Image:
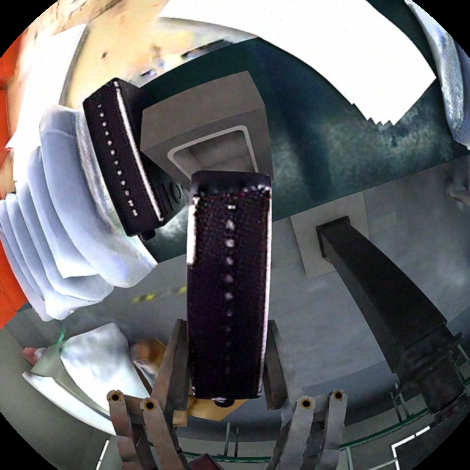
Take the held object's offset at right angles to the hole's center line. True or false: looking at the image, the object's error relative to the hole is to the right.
True
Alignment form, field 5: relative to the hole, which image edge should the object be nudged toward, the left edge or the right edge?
Left edge
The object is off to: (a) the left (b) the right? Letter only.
b
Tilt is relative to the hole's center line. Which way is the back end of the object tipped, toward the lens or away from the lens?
Away from the lens
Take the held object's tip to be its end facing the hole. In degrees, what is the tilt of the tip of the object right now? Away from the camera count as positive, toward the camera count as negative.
-9°
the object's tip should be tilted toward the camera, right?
no
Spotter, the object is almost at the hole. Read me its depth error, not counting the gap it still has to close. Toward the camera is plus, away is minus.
-3 mm
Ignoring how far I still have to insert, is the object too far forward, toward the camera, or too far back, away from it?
It's too far back.
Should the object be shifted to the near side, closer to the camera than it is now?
Yes
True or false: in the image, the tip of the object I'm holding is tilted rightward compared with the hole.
True
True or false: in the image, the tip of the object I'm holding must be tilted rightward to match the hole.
False
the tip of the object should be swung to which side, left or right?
left
